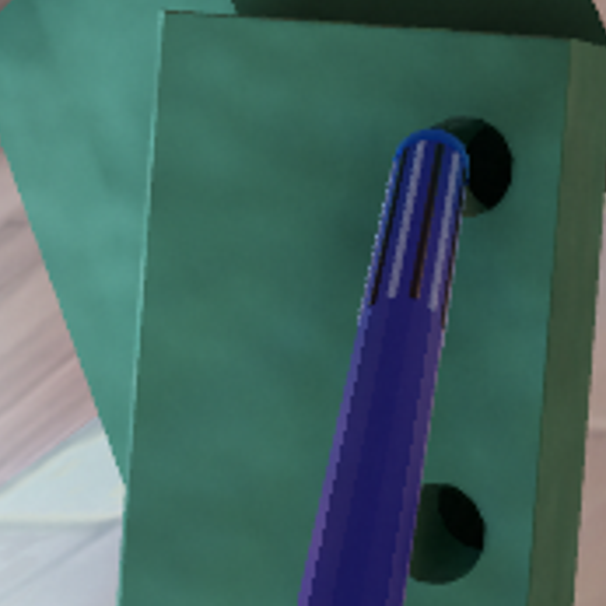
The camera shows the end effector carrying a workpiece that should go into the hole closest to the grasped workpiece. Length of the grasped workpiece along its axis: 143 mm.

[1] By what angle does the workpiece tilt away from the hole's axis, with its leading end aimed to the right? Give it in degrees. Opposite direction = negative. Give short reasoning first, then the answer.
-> Leading end at (432, 157)
50 mm back along its center line: (385, 414)
If it were straight, that would be at (266, 156)
The difference has a component of 103.1 px to the right
At about 13.62 px/mm, that's 103.1 / 13.62 = 7.6 mm
Its back end leans asin(7.6 / 50) = 9° that way, so its leading end points to the left
So: -9
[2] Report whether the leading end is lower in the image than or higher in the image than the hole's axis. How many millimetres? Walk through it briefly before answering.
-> Leading end at (432, 157), hole at (463, 167)
Gap along the axis ≈ 3.4 mm
Pushed straight in, it lands at (441, 157)
Its miss has a component of 9.7 px toward the top of the picture
Scale that way ≈ 10.91 px/mm
Offset = 9.7 / 10.91 = 0.9 mm
So: Higher, 0.9 mm
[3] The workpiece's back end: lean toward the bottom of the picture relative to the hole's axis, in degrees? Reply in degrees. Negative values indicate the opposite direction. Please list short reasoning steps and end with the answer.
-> Leading end at (432, 157)
50 mm back along its center line: (385, 414)
If it were straight, that would be at (266, 156)
The difference has a component of 260.1 px toward the bottom of the picture
At about 14.08 px/mm, that's 260.1 / 14.08 = 18.5 mm
Its back end leans asin(18.5 / 50) = 22° that way, so its leading end points toward the top of the picture
So: 22
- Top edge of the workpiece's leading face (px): (431, 122)
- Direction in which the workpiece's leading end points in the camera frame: [0.01, -0.37, 0.93]
